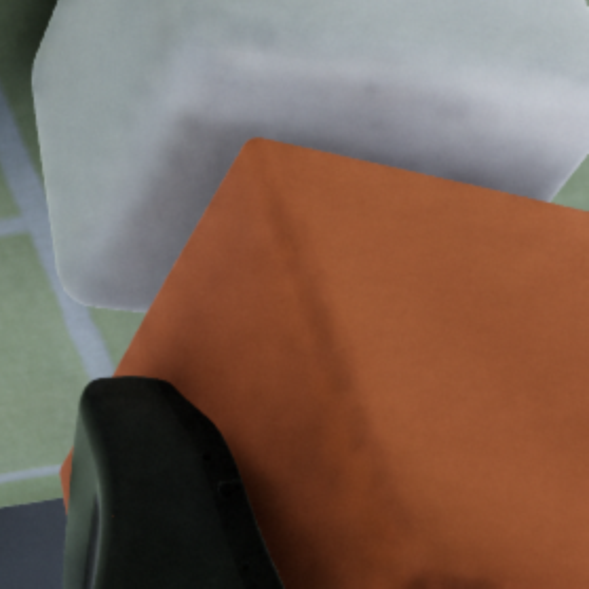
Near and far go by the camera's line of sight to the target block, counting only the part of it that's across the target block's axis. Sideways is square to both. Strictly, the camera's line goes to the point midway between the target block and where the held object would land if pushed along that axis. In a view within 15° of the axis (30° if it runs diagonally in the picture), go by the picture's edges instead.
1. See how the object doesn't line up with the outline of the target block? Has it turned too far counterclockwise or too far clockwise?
clockwise
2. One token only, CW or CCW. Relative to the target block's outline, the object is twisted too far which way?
CW
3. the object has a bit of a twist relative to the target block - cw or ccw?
cw
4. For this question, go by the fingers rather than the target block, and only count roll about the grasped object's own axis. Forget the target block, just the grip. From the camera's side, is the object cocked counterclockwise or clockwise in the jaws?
clockwise
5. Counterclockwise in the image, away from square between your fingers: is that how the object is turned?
No
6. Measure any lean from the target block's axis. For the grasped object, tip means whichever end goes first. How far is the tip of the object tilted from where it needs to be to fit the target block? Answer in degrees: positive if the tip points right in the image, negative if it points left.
-5°
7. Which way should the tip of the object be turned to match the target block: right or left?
Right
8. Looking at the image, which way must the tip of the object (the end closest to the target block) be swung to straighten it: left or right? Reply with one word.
right
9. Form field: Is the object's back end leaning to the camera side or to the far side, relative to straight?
The back end leans 9° to the camera side.
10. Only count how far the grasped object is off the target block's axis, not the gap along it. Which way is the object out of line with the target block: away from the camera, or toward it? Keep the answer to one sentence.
It is out of line away from the camera.
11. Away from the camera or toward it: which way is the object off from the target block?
away
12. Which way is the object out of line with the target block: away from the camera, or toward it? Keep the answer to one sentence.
It is out of line away from the camera.
